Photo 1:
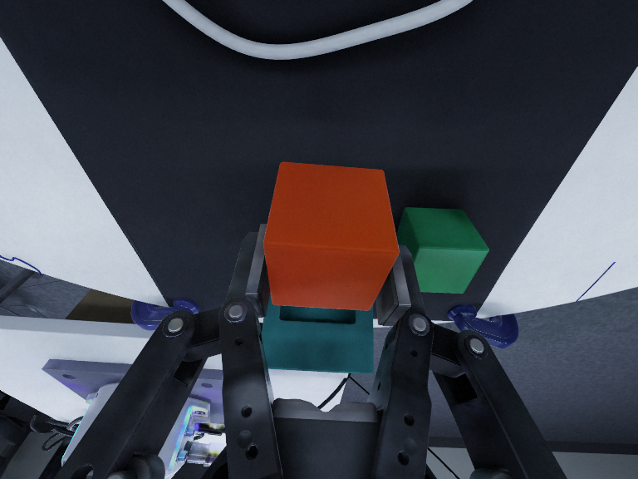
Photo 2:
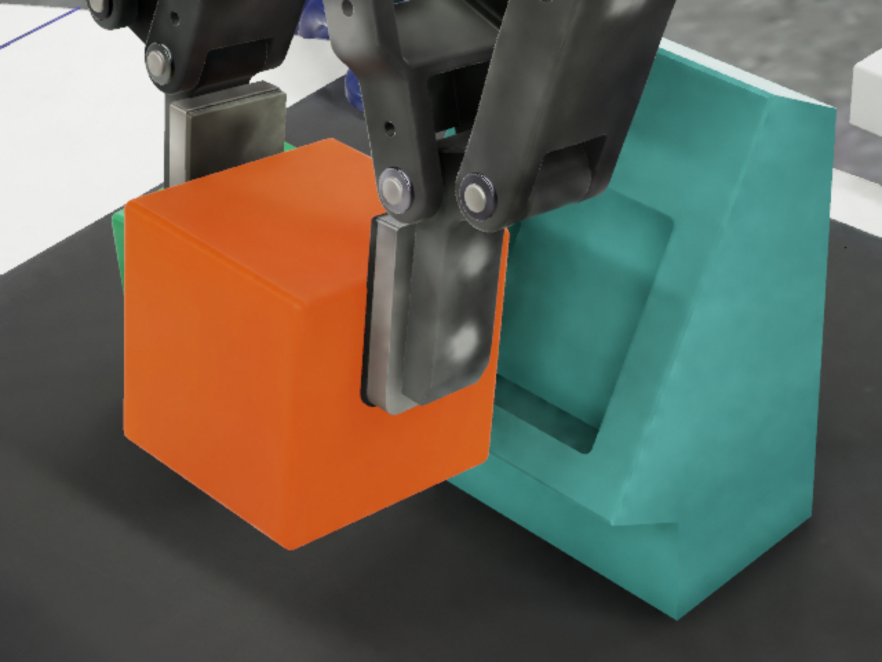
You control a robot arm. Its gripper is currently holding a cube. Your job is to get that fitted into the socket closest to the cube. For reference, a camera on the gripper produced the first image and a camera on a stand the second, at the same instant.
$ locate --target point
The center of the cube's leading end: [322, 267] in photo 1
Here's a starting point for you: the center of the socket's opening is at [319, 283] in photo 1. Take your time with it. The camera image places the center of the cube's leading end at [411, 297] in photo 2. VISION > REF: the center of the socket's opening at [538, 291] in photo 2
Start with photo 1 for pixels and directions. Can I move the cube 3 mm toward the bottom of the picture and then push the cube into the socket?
Not yet. Swing the cube's back end 2° to the left and 21° toward the bottom of the picture, pivoting on its leading end. Then make that move, and push it straight in.
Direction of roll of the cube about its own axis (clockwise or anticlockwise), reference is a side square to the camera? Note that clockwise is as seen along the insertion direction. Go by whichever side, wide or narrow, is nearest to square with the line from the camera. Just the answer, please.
anticlockwise
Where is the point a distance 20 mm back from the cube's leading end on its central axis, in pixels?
[325, 245]
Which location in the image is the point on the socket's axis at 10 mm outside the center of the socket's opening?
[320, 281]
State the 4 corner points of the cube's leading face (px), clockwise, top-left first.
[283, 230], [363, 236], [370, 312], [271, 306]
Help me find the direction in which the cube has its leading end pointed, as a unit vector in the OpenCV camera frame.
[-0.07, 0.63, 0.77]
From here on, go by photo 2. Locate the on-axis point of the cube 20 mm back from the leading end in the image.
[332, 327]
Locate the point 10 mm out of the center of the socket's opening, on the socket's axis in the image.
[508, 289]
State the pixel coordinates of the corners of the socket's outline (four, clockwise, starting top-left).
[490, 132], [676, 219], [588, 458], [412, 357]
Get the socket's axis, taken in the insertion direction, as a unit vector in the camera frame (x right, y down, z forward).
[0.64, 0.03, 0.77]
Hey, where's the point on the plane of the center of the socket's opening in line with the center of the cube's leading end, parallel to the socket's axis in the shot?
[532, 305]
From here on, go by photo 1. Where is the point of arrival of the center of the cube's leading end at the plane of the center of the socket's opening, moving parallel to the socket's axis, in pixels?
[320, 279]
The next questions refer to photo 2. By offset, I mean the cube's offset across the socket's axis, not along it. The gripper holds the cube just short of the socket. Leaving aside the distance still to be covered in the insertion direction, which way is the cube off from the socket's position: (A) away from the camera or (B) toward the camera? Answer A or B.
A
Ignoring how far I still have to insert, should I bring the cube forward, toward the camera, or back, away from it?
I should bring it forward.
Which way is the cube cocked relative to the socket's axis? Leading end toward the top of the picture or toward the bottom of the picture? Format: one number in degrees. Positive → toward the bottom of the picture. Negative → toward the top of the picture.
-19
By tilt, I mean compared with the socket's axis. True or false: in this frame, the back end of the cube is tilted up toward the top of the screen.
False
